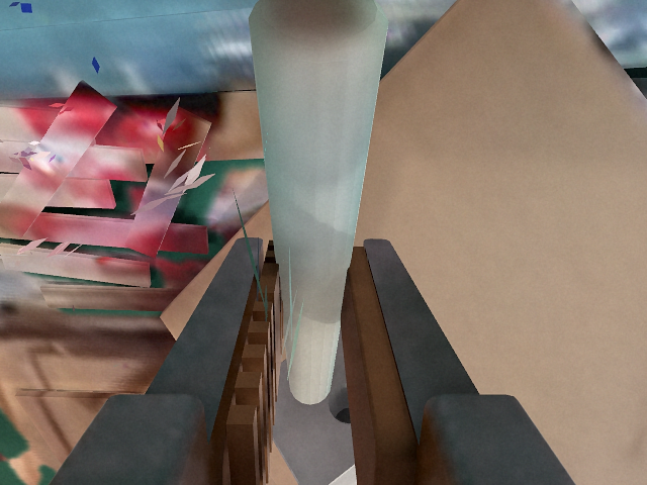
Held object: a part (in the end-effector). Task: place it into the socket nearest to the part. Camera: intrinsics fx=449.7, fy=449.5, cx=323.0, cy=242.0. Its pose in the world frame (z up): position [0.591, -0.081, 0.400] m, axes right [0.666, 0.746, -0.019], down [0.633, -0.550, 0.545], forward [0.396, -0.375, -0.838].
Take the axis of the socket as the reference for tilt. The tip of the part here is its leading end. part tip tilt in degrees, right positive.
-6
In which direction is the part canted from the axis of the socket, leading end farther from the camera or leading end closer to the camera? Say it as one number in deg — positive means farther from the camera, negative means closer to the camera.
6
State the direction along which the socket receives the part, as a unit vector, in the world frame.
[0.75, -0.57, -0.33]
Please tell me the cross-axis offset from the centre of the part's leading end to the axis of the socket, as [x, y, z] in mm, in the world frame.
[5.5, 7.3, 0.1]
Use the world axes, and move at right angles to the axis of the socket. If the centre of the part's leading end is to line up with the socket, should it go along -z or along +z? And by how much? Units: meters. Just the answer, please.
0.0001 m +z
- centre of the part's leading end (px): (310, 384)
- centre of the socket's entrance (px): (348, 402)
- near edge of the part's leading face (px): (313, 405)
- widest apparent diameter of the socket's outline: 41 px
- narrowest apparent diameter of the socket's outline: 40 px
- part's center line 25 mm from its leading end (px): (311, 349)
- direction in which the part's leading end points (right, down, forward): [-0.03, 0.55, 0.84]
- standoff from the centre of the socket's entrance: 0.0150 m
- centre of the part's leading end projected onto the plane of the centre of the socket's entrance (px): (315, 403)
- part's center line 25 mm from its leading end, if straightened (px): (297, 341)
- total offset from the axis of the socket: 0.0091 m
